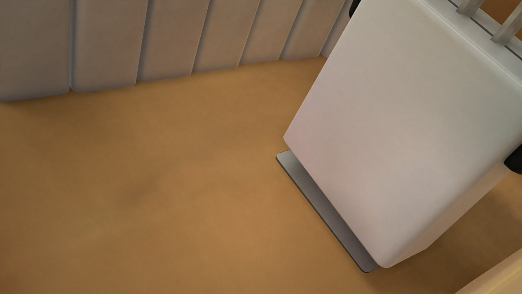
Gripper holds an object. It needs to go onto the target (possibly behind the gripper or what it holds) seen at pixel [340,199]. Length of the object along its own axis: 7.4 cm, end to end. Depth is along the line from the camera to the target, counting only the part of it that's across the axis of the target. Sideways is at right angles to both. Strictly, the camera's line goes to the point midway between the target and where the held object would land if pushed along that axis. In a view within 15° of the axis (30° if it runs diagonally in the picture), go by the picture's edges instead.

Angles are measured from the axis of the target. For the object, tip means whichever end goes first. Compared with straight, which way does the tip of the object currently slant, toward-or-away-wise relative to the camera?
Toward the camera

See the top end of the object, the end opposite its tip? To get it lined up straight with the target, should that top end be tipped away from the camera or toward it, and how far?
Toward the camera, 4.7 degrees.

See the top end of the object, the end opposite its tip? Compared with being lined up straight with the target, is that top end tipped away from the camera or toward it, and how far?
Away from the camera, 4.7 degrees.

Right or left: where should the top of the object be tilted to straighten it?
left

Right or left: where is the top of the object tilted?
right

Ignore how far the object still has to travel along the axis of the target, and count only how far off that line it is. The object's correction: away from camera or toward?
Away from the camera.

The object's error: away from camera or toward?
Toward the camera.

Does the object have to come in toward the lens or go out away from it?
out
